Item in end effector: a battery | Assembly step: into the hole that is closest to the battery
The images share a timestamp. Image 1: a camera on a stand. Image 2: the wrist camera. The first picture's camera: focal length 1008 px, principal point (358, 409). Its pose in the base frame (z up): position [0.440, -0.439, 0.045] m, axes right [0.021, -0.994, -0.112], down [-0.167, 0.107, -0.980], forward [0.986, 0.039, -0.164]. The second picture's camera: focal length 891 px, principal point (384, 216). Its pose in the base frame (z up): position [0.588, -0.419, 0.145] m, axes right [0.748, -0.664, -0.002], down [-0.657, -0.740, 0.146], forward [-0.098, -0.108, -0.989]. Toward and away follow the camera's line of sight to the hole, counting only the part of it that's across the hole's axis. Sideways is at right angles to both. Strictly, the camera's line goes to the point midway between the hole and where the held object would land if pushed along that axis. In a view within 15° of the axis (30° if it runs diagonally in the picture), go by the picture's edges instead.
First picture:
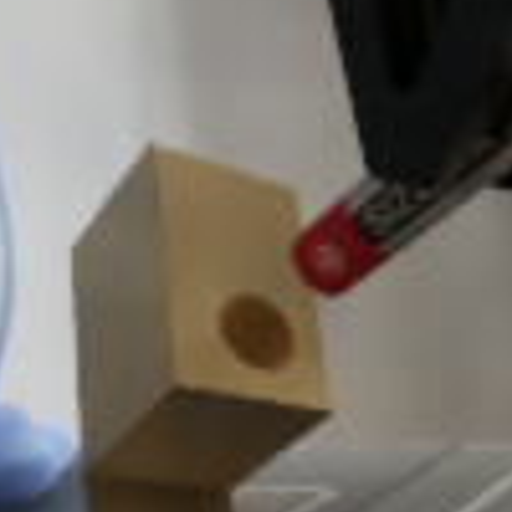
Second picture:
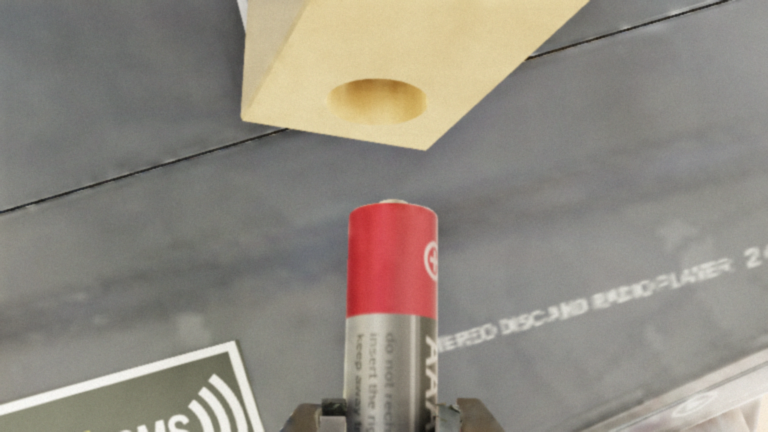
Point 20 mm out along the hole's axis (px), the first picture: (337, 259)
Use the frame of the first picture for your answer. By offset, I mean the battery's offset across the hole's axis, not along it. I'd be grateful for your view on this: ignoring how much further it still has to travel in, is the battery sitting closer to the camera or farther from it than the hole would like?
farther
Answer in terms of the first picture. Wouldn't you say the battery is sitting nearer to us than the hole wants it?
No
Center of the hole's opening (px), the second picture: (376, 103)
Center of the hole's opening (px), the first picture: (257, 332)
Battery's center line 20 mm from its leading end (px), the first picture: (408, 193)
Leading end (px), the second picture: (393, 203)
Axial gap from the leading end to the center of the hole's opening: 13.9 mm
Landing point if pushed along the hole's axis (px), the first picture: (262, 318)
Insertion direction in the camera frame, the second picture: [0.00, -0.94, 0.33]
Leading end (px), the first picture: (315, 268)
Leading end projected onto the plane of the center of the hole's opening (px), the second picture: (393, 95)
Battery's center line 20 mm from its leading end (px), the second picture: (390, 377)
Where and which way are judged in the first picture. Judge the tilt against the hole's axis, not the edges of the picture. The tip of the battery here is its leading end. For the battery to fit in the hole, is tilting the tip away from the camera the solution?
No
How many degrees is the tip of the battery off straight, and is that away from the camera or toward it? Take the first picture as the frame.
2°, away from the camera
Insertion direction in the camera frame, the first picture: [-0.59, 0.43, 0.68]
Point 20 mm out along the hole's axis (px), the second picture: (375, 258)
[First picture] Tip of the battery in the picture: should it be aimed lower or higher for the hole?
lower
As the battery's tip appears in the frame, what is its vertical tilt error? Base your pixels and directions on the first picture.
Tip tilted up
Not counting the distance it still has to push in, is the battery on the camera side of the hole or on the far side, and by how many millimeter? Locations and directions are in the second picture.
On the camera side, 2.0 mm.
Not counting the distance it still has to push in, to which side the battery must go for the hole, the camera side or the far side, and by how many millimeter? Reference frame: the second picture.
To the far side, 2.0 mm.
